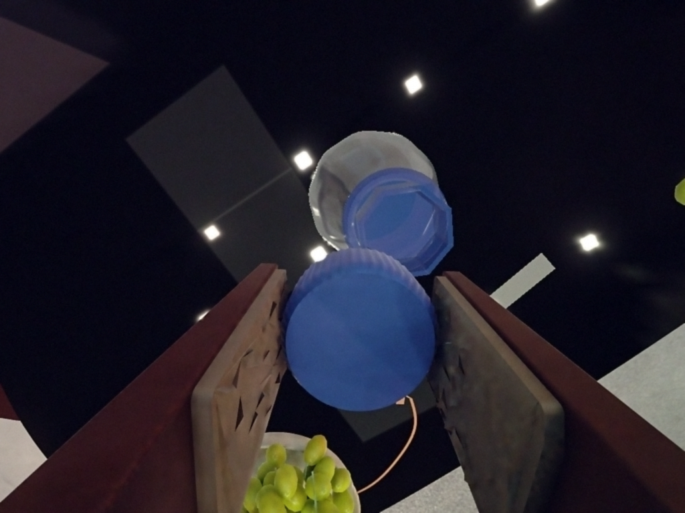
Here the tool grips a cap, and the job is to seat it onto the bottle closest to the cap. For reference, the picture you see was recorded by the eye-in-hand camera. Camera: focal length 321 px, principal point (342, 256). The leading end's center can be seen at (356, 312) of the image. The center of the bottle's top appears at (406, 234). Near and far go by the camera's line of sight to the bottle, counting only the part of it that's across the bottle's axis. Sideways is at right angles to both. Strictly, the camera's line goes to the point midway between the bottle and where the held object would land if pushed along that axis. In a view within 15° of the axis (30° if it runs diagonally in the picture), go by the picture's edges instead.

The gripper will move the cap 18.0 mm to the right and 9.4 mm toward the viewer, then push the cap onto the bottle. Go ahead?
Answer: Not yet. Tilt the cap's tail end 5 degrees away from the viewer, pivoting on its leading end. Then make that move, and guide it straight on.
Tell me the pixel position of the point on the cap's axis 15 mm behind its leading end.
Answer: (360, 342)
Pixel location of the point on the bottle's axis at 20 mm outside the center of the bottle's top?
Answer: (427, 257)
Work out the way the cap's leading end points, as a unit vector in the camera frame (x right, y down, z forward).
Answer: [0.00, -0.20, 0.98]
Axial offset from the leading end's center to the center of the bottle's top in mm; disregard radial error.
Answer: 11.9 mm
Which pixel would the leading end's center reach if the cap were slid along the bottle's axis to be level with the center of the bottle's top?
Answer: (354, 292)
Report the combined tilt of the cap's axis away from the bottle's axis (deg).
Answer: 5 degrees
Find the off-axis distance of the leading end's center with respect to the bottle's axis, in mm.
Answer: 20.3 mm
